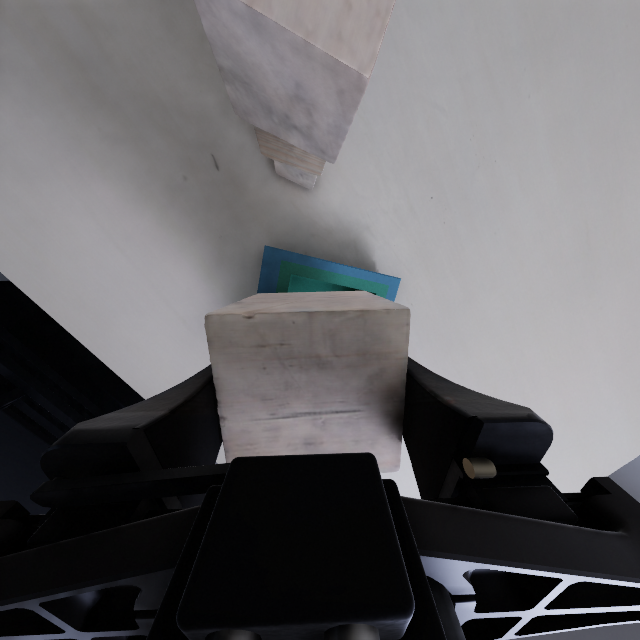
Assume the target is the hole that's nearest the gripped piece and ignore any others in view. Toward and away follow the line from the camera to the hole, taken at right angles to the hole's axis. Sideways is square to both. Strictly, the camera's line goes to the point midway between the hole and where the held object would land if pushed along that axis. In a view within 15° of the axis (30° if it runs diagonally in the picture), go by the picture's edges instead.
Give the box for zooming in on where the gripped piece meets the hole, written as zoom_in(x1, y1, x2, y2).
zoom_in(190, 230, 420, 460)
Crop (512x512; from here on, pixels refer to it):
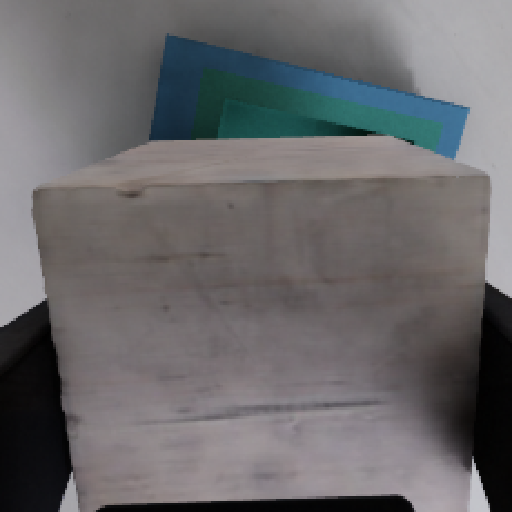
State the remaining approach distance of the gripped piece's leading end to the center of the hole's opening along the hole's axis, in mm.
Can't tell exactly at this size: roughly 16 to 37 mm. A closer look would settle it.
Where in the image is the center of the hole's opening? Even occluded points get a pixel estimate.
[302, 213]
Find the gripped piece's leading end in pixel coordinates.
[274, 247]
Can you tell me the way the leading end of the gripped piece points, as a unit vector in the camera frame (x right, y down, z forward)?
[-0.02, -0.22, 0.97]
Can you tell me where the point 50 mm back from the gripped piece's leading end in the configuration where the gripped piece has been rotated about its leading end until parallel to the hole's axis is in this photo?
[296, 313]
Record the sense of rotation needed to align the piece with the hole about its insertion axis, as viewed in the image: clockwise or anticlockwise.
clockwise
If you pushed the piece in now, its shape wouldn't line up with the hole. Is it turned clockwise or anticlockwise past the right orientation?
It's turned anticlockwise past it.
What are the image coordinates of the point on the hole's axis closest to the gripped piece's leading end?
[317, 237]
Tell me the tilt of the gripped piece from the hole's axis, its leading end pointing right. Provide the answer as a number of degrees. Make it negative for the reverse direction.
5.9
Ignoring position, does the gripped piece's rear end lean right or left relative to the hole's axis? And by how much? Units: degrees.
left, 5.9 deg
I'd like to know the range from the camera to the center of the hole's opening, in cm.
19.8 cm
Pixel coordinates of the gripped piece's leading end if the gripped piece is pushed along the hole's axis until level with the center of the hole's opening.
[266, 222]
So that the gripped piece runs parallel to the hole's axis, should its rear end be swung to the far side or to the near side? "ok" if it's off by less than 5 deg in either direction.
ok
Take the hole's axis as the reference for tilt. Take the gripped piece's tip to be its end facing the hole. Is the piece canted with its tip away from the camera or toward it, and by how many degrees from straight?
Tip away from the camera, 3.5°
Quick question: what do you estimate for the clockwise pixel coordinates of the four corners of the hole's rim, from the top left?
[224, 98], [415, 140], [368, 312], [188, 286]
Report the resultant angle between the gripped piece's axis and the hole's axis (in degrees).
6.9 deg
